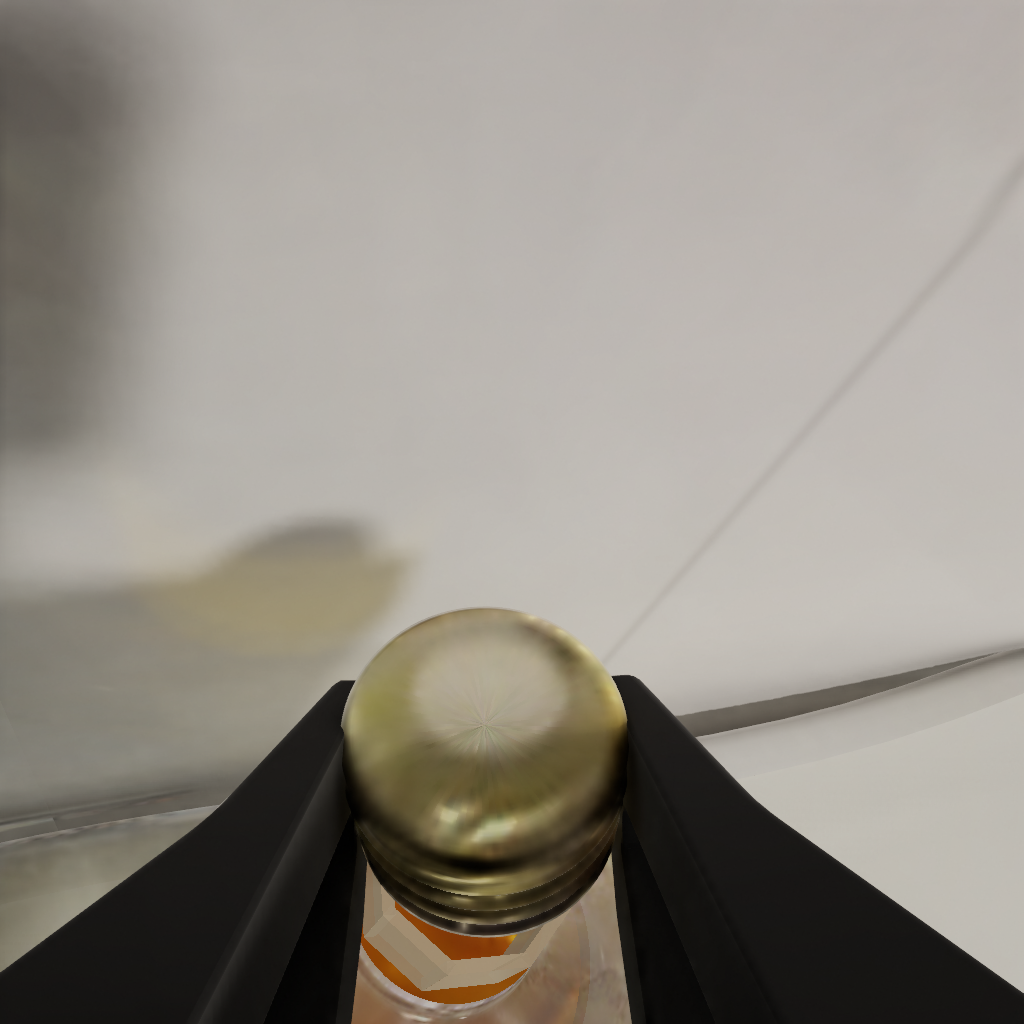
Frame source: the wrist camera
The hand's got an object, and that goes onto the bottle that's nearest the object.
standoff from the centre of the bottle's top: 4.5 mm
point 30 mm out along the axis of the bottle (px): (559, 789)
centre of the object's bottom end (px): (488, 800)
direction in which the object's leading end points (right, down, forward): [-0.03, 0.59, 0.80]
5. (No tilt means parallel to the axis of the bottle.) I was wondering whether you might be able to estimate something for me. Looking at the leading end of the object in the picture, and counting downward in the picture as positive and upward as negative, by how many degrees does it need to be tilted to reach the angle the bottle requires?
-5°
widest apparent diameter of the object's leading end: 262 px
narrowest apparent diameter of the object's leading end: 254 px
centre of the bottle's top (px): (479, 864)
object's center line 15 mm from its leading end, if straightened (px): (524, 758)
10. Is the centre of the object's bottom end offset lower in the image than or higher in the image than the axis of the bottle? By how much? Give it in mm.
higher, 5.9 mm
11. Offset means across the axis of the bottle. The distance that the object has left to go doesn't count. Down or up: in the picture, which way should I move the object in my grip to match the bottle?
down
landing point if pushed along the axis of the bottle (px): (478, 810)
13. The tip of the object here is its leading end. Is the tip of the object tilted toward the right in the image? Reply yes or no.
yes
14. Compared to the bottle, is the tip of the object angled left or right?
Right.
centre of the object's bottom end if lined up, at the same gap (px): (488, 855)
